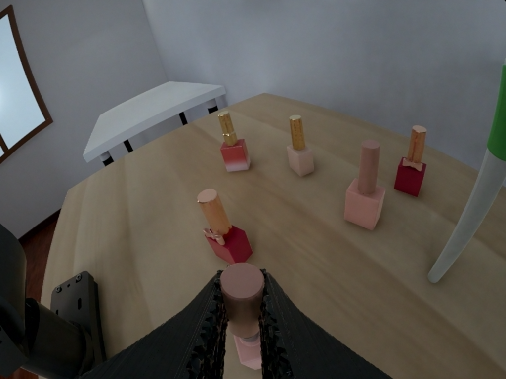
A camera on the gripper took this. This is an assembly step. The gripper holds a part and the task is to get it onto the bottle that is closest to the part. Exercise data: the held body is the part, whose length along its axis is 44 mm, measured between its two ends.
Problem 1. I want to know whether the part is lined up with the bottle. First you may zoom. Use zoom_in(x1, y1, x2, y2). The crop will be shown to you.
zoom_in(190, 270, 290, 370)
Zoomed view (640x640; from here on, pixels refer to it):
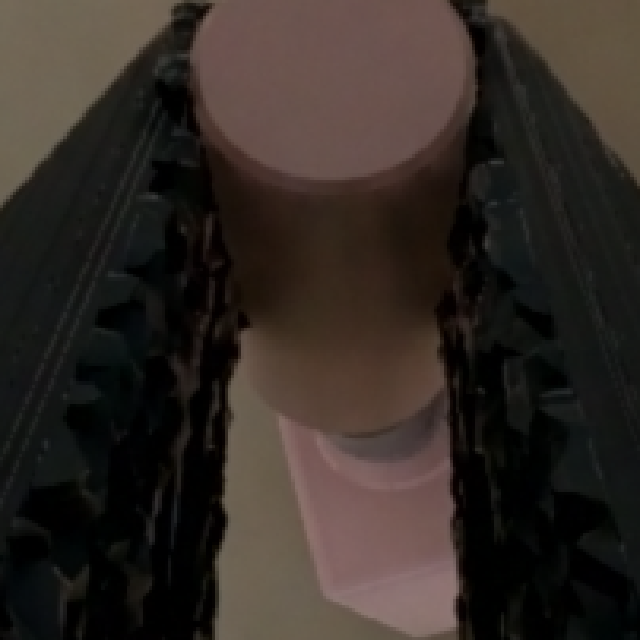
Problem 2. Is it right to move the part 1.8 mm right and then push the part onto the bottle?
Not yet. That move goes the wrong way. Swing the part's back end 13° left, pivoting on its leading end. Shift the part 1.8 mm left. Then push it straight on.
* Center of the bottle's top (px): (363, 385)
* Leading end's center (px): (346, 332)
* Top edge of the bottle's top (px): (364, 331)
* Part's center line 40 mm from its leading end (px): (333, 97)
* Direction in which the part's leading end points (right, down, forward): [-0.01, 0.80, 0.61]
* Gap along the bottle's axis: 13.0 mm
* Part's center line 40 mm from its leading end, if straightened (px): (170, 117)
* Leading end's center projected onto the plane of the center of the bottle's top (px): (384, 375)
